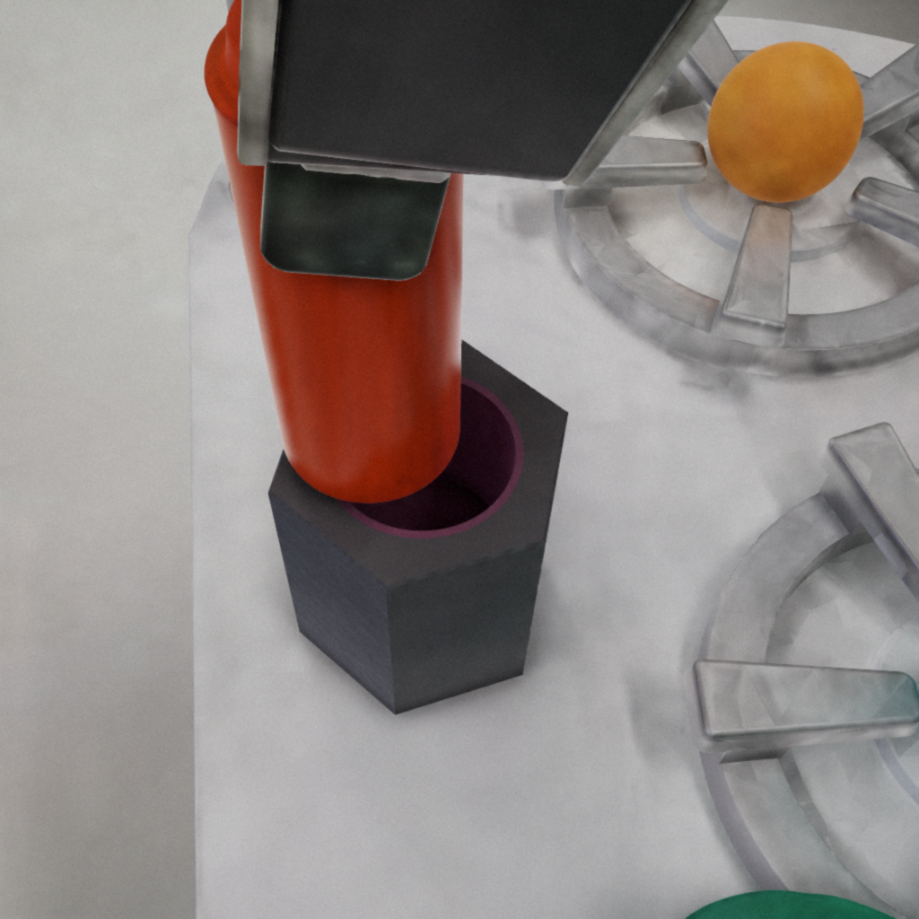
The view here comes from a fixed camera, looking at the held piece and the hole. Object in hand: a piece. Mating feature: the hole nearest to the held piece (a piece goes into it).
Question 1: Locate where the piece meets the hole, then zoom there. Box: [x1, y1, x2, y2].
[90, 160, 660, 730]
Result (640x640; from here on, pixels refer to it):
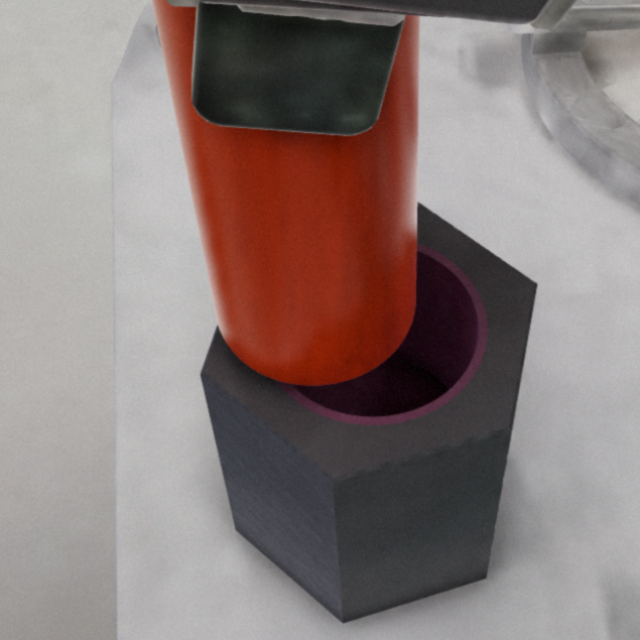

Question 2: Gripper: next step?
Move the piece 10 mm right and 3 mm towards the camera. Then slide it straight in.
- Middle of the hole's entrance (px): (373, 325)
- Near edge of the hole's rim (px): (378, 416)
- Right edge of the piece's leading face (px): (415, 298)
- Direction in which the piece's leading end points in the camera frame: [-0.01, 0.56, 0.83]
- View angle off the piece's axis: 36°
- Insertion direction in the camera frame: [-0.02, 0.56, 0.83]
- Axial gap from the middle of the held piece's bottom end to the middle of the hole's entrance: 3 mm
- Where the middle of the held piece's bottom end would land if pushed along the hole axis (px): (317, 312)
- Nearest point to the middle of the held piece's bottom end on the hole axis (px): (373, 316)
